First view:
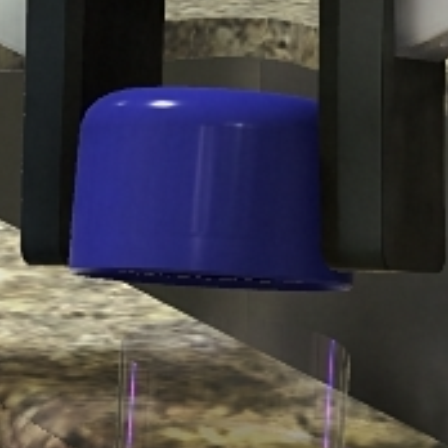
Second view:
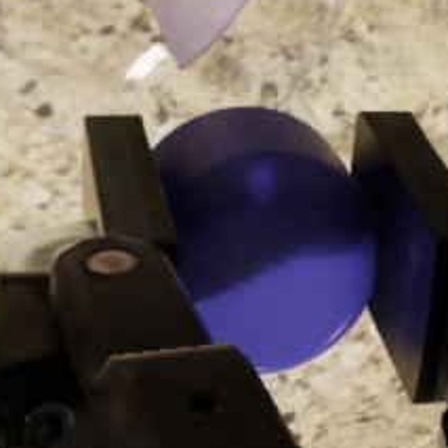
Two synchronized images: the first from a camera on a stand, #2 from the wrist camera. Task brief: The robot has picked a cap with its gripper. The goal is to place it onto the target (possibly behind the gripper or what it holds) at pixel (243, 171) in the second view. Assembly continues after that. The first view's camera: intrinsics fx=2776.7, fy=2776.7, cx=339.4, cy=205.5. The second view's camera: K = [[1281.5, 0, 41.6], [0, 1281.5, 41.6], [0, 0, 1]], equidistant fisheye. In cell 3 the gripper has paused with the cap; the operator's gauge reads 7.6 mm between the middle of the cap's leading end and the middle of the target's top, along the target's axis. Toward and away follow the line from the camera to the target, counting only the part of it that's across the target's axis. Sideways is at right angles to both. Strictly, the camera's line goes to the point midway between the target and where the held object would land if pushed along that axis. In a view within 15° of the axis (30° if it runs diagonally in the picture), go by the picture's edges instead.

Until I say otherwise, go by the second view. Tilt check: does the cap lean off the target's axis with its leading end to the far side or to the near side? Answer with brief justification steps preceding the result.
Leading end at (238, 214)
20 mm back along its center line: (267, 279)
If it were straight, that would be at (282, 317)
The difference has a component of 34.0 px to the near side
At about 5.41 px/mm, that's 34.0 / 5.41 = 6.3 mm
Its tail end leans asin(6.3 / 20) = 18° that way, so its leading end points to the far side
Answer: far side
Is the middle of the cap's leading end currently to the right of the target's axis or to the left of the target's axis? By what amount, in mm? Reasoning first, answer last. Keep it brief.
Leading end at (238, 214), target at (243, 171)
Gap along the axis ≈ 7.6 mm
Pushed straight on, it lands at (222, 180)
Its miss has a component of 22.3 px left
Scale that way ≈ 7.17 px/mm
Offset = 22.3 / 7.17 = 3.1 mm
Answer: left, 3.1 mm
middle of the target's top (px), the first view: (235, 349)
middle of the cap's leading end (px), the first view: (211, 281)
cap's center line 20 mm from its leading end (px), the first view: (221, 100)
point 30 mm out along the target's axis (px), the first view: (251, 84)
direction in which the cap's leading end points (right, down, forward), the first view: [-0.05, 1.00, -0.07]
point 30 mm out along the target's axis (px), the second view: (312, 320)
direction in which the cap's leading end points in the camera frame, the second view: [-0.04, -0.27, 0.96]
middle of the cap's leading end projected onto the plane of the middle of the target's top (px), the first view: (207, 348)
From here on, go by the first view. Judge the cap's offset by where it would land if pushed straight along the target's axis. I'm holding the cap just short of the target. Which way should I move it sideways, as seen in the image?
Right.
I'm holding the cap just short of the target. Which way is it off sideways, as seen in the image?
Left.
